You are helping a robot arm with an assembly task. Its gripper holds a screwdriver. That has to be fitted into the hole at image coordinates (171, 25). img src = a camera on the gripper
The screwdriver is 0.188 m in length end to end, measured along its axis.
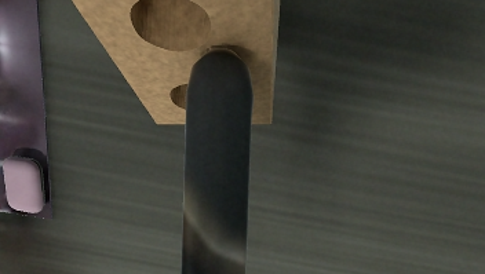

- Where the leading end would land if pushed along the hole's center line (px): (221, 54)
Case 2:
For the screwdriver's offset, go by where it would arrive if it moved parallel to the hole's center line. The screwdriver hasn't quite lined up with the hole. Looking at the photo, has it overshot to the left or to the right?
It has overshot to the right.
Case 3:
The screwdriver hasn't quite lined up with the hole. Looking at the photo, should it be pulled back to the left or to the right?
It should be pulled back to the left.
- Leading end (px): (221, 55)
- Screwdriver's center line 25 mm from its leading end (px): (218, 148)
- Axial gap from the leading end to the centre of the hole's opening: 0 mm
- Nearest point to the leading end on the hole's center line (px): (171, 26)
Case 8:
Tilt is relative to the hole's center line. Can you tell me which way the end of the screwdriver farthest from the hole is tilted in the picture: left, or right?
Right
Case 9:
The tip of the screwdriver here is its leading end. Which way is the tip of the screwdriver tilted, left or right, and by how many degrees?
Left, 2 degrees
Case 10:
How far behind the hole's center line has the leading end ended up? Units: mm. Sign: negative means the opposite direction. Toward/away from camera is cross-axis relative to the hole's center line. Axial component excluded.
9
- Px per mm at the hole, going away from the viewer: 2.8
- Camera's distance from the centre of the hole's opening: 11.3 cm
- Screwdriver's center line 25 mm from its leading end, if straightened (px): (215, 147)
